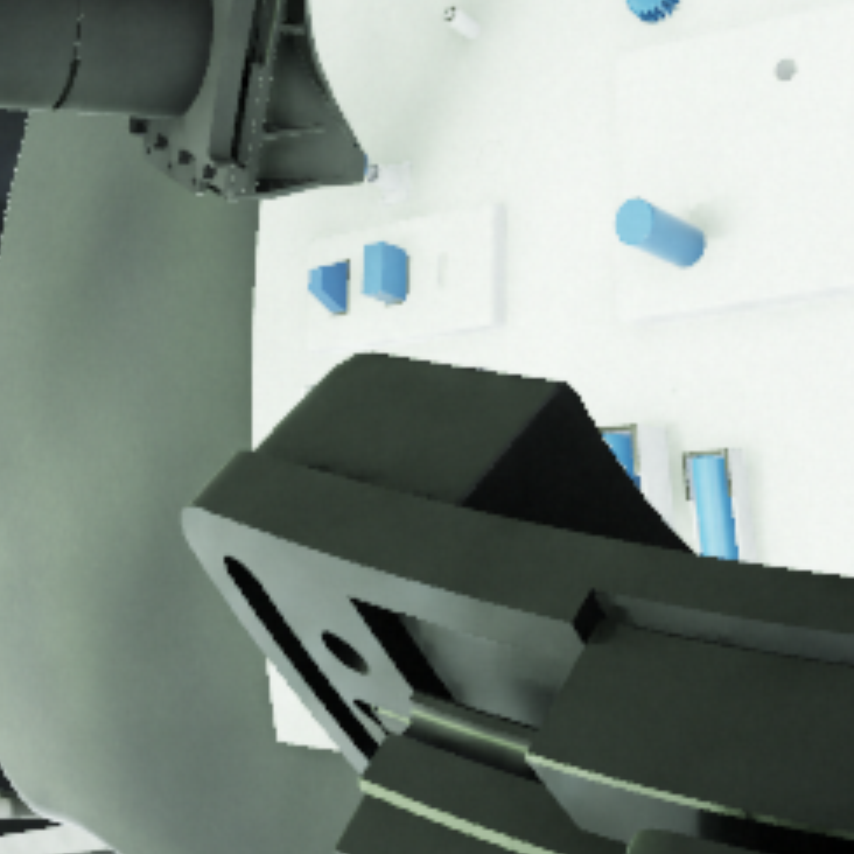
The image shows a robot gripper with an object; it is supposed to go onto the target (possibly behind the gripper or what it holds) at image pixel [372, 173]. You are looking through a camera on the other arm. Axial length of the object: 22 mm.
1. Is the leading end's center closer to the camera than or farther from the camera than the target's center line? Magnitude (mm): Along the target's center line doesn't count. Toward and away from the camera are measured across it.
Unclear from this view: probably between 3 mm closer and 8 mm farther. I'd look again from closer, or from another side.
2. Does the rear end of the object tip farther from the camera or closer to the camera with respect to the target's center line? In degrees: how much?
Can't tell exactly from this view: probably between 30° closer and 4° farther. A closer look or another angle would help.
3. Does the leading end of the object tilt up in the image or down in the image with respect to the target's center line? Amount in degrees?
Can't tell exactly from this view: somewhere between 13° up and 21° down. I'd look again from closer, or from another side.
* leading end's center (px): (358, 167)
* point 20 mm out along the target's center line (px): (341, 158)
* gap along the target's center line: 6 mm
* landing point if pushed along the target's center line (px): (368, 172)
